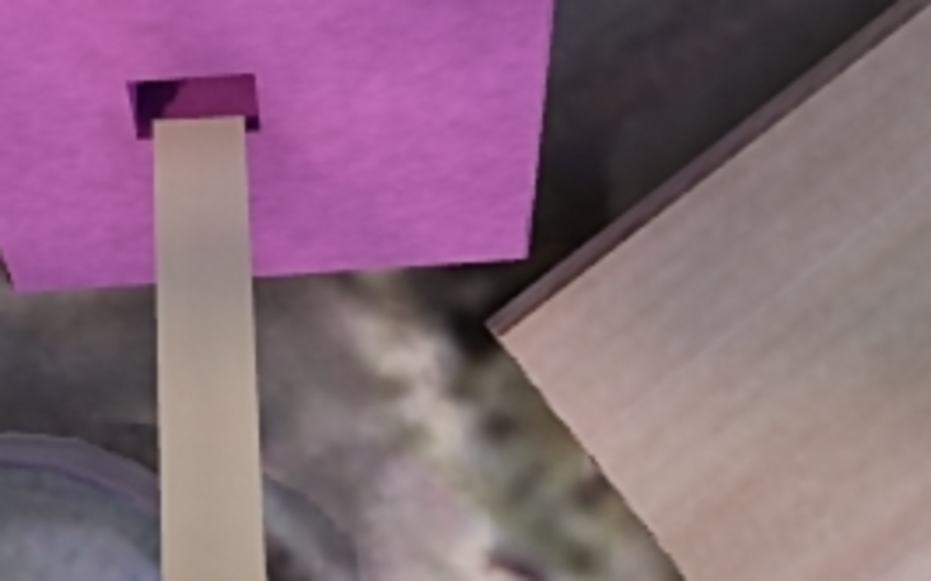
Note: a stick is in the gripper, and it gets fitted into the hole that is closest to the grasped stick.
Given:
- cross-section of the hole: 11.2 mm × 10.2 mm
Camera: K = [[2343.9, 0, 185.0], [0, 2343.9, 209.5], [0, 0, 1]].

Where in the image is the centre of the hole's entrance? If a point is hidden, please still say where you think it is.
(194, 107)

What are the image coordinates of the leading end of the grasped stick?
(200, 140)

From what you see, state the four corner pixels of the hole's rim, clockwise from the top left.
(126, 82), (254, 73), (260, 131), (137, 139)

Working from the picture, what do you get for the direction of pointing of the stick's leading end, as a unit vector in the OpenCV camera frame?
[-0.02, -0.84, 0.54]

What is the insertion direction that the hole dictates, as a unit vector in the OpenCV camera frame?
[-0.03, -0.88, 0.47]

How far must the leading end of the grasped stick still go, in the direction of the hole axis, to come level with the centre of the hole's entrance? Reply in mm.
2.4 mm

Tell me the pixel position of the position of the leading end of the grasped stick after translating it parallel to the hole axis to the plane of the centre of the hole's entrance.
(199, 117)

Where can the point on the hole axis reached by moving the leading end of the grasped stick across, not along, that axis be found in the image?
(195, 130)

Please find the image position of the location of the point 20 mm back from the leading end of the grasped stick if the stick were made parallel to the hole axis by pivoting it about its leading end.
(209, 345)

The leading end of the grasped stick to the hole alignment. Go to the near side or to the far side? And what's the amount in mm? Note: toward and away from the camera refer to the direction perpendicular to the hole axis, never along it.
1.8 mm to the near side

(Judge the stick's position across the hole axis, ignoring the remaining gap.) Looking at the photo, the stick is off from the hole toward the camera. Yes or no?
No

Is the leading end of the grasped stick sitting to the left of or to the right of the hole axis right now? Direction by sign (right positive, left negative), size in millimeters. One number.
0.4

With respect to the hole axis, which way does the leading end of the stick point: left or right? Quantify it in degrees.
0.4 degrees right

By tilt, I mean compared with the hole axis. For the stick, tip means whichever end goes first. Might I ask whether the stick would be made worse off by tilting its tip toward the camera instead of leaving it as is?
No

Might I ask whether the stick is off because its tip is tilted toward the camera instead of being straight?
No

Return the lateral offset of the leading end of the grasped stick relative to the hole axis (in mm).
1.9
